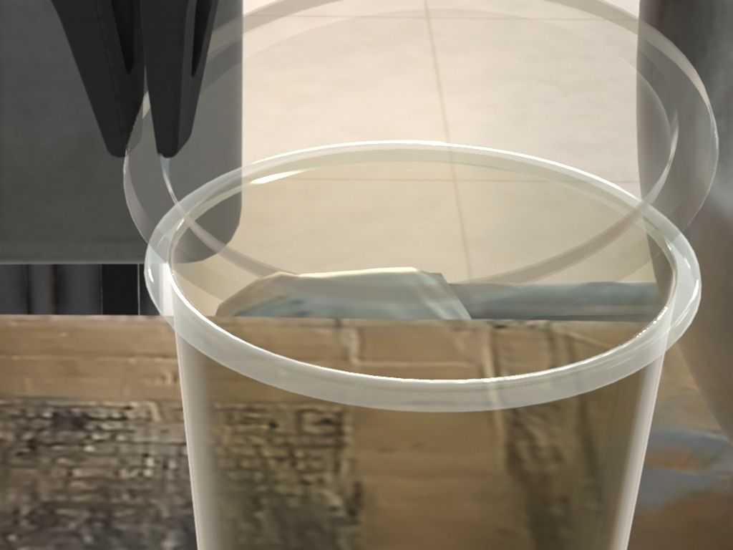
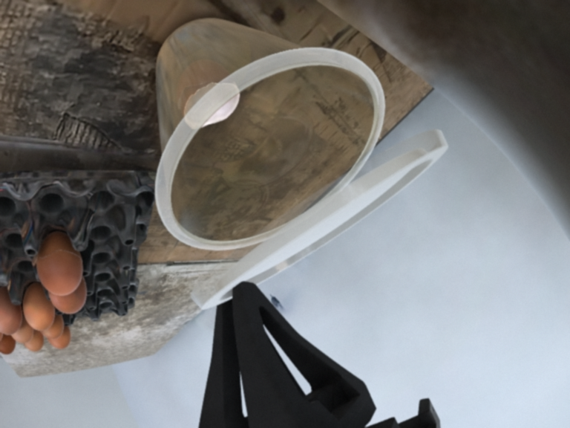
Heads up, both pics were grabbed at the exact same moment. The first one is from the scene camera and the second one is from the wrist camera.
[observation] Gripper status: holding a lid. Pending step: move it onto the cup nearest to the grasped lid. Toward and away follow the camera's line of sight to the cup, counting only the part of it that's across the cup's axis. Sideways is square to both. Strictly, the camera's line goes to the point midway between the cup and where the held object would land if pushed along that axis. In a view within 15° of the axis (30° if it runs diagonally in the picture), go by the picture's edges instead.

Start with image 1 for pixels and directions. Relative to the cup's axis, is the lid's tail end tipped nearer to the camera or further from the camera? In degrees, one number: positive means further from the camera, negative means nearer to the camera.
-11
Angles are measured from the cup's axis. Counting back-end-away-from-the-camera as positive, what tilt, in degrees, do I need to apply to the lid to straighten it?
11 degrees
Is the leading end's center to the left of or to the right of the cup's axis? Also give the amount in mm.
1.7 mm left
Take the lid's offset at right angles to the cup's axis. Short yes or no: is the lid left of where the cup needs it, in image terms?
Yes
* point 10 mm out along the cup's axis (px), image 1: (425, 207)
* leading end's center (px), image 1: (419, 147)
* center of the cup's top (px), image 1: (423, 253)
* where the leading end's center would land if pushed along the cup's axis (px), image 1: (414, 262)
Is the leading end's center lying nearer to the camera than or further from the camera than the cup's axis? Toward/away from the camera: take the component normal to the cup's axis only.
nearer
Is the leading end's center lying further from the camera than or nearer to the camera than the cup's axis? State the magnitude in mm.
4.2 mm nearer
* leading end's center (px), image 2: (323, 224)
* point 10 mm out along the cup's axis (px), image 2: (302, 193)
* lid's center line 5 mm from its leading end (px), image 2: (330, 235)
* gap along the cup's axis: 24.6 mm
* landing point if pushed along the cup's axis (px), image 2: (291, 181)
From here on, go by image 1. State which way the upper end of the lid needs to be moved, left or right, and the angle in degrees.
Right, 5 degrees
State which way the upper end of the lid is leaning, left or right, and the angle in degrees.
Left, 5 degrees
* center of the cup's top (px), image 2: (289, 175)
